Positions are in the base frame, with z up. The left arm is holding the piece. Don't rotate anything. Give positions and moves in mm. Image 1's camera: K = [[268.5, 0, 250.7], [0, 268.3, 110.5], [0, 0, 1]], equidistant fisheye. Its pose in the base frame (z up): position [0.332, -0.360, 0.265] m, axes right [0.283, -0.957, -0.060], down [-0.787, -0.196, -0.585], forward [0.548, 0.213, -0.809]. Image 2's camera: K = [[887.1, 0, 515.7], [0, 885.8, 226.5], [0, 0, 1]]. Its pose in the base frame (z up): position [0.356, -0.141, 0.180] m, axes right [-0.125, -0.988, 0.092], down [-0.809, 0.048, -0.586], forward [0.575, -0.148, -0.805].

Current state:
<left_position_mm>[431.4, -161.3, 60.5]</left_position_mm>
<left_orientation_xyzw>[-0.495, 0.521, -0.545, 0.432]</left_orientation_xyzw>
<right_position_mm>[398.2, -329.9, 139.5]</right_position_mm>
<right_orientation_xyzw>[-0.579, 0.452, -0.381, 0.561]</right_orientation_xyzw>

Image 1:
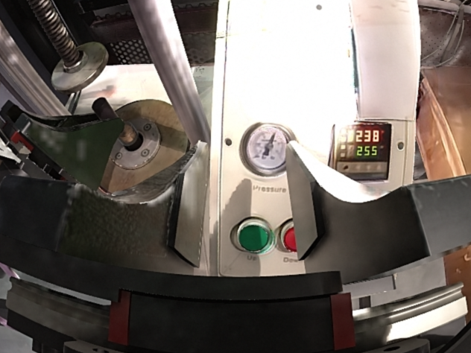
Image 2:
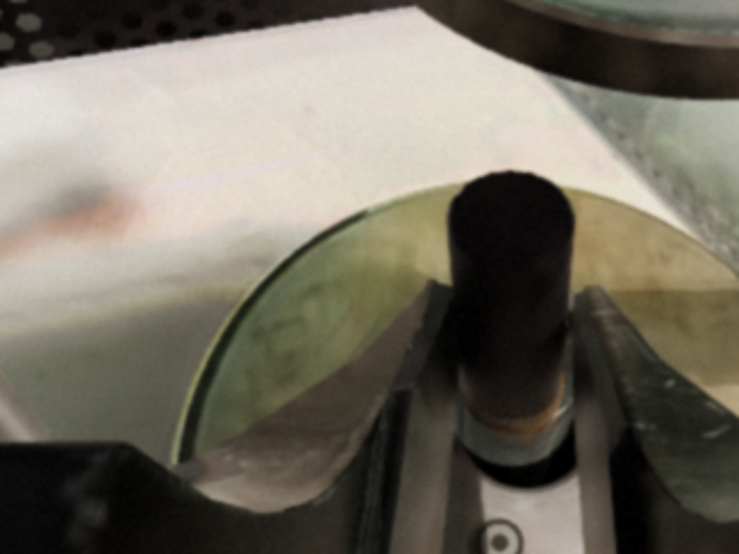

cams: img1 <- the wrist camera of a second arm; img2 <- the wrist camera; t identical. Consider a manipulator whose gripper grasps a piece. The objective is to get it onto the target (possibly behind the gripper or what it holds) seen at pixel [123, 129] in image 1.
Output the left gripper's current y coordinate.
-161.3 mm
